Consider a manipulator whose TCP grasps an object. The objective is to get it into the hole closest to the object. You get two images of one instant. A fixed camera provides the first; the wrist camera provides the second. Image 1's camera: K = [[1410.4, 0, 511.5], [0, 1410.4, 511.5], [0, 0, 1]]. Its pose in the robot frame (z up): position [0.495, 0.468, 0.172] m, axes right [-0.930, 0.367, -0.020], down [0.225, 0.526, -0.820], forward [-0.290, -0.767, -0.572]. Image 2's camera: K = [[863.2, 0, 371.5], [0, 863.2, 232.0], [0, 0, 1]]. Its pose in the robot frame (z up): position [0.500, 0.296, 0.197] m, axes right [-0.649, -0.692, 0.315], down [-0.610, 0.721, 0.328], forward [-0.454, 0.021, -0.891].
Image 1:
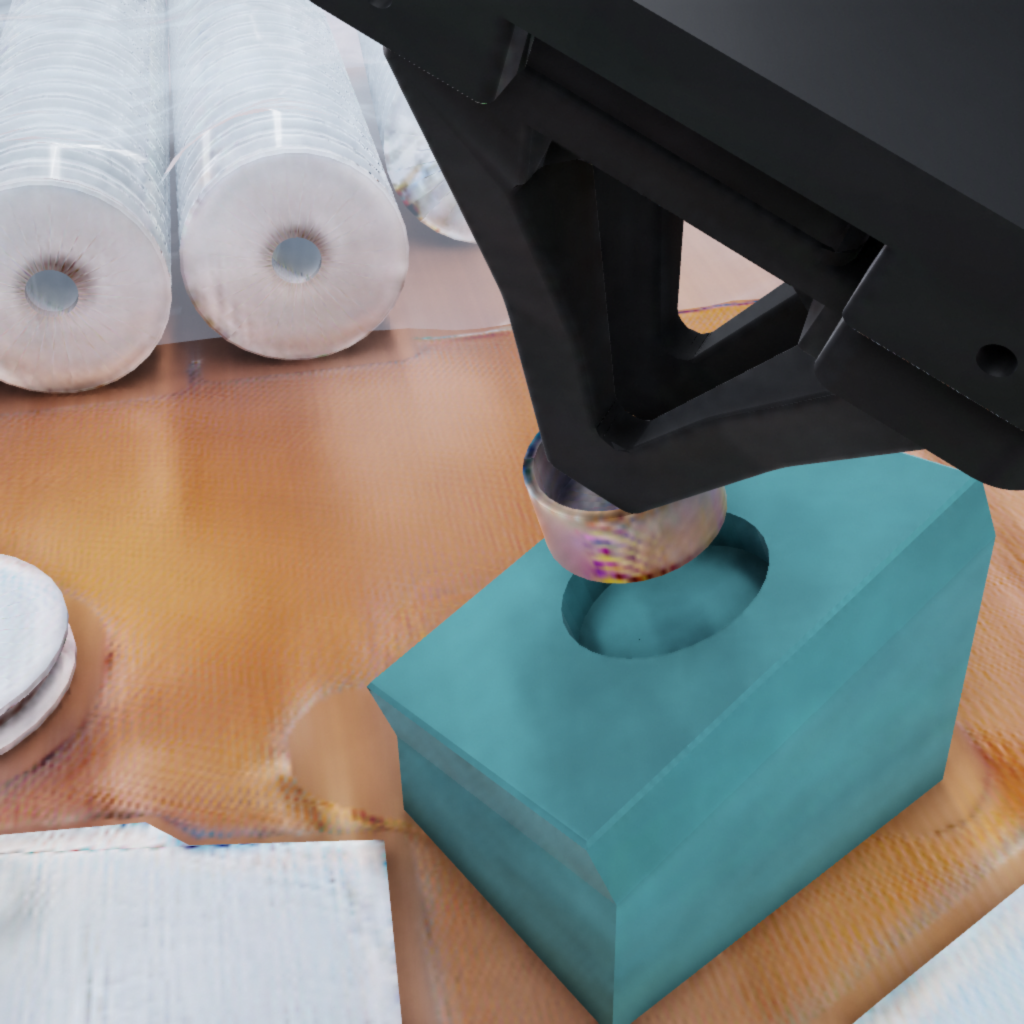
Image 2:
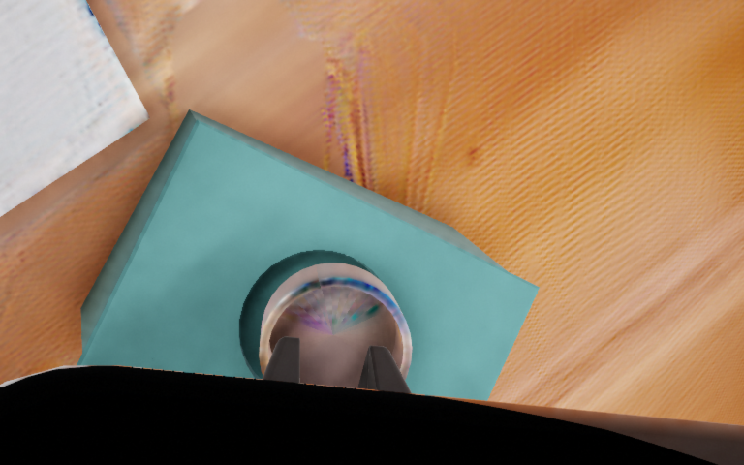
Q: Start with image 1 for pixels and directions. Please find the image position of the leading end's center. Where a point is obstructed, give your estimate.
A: [634, 514]
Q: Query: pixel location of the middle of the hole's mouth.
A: [662, 580]
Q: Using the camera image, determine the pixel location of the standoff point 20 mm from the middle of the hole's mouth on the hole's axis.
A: [618, 476]
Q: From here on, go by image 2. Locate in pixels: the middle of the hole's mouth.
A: [319, 329]
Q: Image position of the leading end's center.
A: [332, 332]
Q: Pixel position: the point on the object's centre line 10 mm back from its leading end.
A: [335, 348]
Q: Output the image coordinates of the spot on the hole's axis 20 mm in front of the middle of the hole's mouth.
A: [330, 344]
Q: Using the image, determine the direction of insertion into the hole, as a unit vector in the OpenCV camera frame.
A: [-0.16, -0.02, 0.99]
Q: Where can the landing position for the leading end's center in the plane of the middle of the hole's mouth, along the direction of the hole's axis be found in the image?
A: [325, 324]
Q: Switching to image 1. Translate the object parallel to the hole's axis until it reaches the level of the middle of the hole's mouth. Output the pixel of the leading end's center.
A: [660, 574]
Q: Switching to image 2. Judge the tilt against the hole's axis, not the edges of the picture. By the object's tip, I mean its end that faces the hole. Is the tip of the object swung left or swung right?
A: It's swung right.
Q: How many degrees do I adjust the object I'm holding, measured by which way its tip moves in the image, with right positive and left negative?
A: -4°
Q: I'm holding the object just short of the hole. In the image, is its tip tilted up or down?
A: Up
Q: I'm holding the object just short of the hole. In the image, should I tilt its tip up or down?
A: Down
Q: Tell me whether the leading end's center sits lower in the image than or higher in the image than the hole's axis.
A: higher
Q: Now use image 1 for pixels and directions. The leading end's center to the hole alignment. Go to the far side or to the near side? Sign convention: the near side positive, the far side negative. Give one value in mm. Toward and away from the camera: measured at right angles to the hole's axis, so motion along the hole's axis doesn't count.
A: 2
